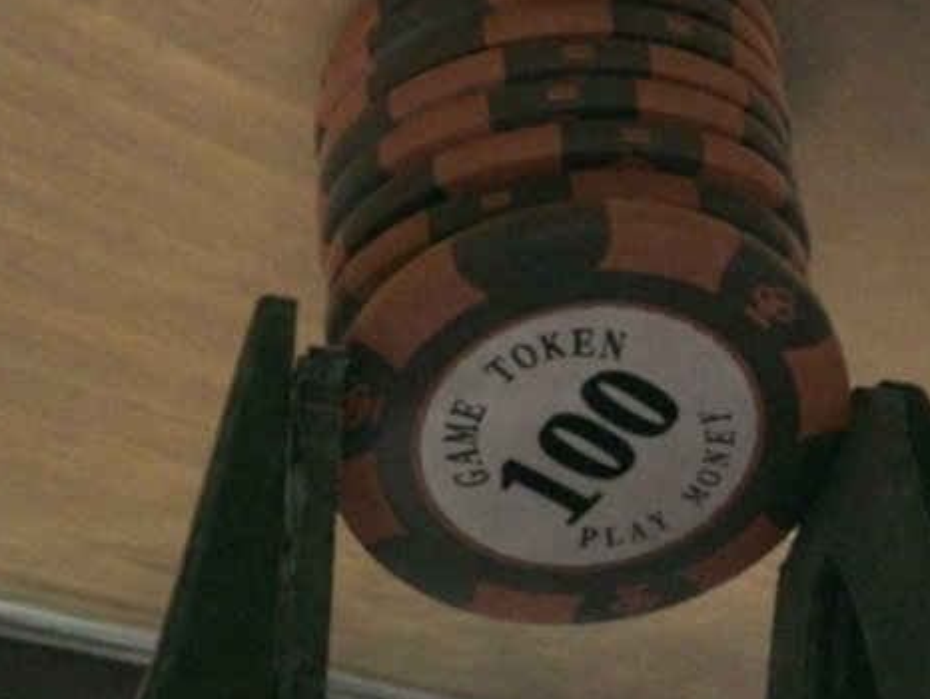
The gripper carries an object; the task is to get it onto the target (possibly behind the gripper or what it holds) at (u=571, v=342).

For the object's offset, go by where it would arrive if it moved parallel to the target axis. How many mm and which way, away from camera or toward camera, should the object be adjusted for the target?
6 mm away from the camera.

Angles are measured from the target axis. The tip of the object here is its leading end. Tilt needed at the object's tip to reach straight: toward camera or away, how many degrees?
Toward, 23°

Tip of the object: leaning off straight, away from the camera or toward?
Away

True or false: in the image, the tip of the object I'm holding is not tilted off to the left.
False

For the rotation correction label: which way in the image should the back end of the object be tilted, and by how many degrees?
Left, 2°
